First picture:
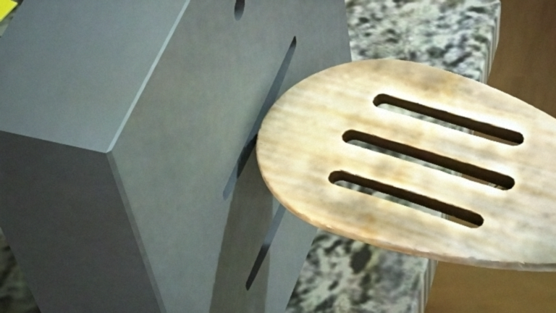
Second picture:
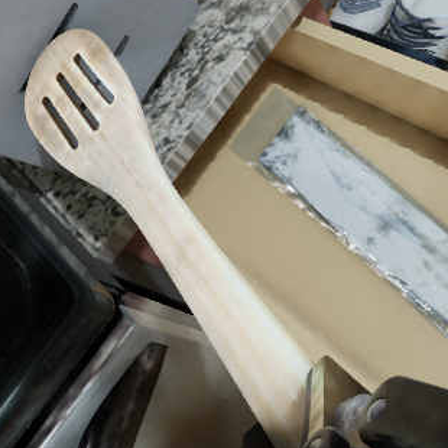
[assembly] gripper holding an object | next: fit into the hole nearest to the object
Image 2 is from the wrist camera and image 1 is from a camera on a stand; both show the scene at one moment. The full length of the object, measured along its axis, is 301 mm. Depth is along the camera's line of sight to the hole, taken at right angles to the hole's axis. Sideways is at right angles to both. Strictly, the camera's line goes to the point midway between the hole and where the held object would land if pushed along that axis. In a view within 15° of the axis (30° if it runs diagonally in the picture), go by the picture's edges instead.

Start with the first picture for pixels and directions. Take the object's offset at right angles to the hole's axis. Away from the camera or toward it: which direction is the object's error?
Toward the camera.
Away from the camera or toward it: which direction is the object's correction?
Away from the camera.
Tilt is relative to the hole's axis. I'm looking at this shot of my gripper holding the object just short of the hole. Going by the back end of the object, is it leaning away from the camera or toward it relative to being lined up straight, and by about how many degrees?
Toward the camera, 6.9°
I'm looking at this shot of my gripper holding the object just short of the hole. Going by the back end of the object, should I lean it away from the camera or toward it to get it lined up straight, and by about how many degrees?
Away from the camera, 6.9°
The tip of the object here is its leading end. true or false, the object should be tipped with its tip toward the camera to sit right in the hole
true
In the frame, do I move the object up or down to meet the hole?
down
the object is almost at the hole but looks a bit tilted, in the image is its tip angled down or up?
its tip is angled up.
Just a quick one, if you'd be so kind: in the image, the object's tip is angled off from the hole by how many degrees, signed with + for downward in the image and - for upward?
-4.0°
